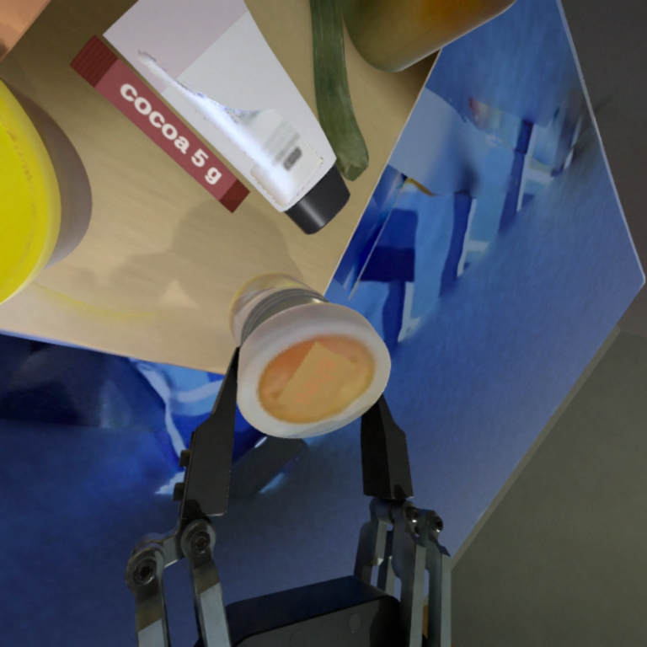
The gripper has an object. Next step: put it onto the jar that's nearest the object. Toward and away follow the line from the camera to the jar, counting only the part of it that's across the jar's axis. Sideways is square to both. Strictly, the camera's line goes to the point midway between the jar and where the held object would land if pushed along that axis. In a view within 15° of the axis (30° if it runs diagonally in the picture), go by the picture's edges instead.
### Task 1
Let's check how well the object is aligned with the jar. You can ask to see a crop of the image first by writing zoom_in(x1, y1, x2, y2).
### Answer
zoom_in(210, 260, 440, 490)
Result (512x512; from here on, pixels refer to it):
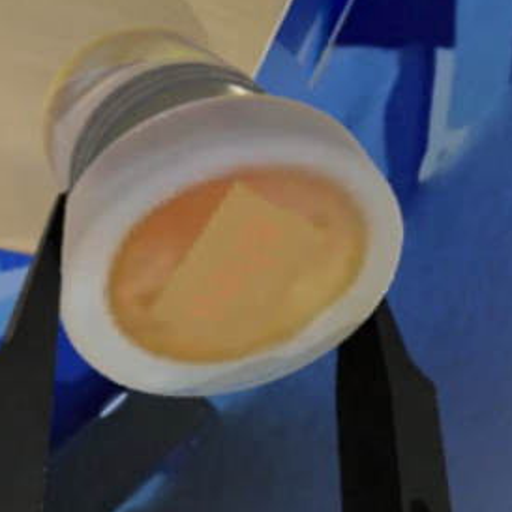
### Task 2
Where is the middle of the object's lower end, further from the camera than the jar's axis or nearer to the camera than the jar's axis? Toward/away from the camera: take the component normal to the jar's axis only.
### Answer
nearer
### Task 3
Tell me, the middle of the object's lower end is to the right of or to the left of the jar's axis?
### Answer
left
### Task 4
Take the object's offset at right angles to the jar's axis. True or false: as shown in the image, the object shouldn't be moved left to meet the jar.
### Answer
True
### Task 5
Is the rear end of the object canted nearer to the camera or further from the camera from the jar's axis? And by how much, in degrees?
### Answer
3° further
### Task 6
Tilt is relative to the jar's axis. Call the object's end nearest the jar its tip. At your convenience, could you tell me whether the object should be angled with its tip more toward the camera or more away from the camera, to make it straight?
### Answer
Away
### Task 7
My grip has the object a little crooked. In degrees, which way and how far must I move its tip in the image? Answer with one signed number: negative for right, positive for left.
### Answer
14°
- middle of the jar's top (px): (198, 190)
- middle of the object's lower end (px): (224, 233)
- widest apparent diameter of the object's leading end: 325 px
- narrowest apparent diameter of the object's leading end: 236 px
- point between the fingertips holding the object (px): (222, 206)
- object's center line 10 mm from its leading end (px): (236, 266)
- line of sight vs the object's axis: 44°
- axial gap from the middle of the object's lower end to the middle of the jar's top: 29.5 mm
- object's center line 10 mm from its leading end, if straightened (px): (244, 257)
